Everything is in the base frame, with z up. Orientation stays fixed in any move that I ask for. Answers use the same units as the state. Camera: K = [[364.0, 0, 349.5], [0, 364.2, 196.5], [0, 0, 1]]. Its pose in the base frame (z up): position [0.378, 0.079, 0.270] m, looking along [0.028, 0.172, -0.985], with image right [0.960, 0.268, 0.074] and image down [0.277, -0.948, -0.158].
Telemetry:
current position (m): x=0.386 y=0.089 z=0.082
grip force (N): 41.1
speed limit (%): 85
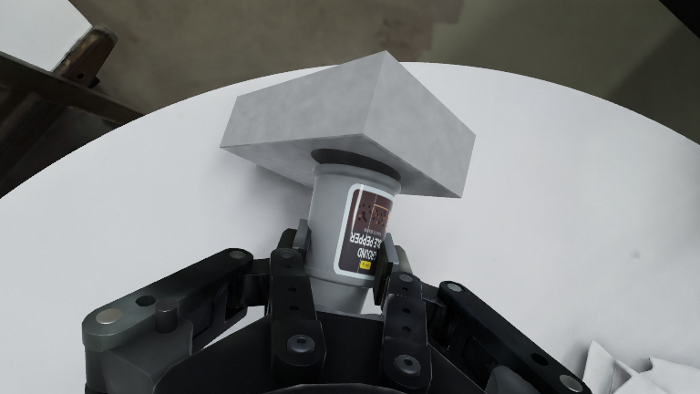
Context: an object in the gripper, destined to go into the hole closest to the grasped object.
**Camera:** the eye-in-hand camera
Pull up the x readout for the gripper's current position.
0.386
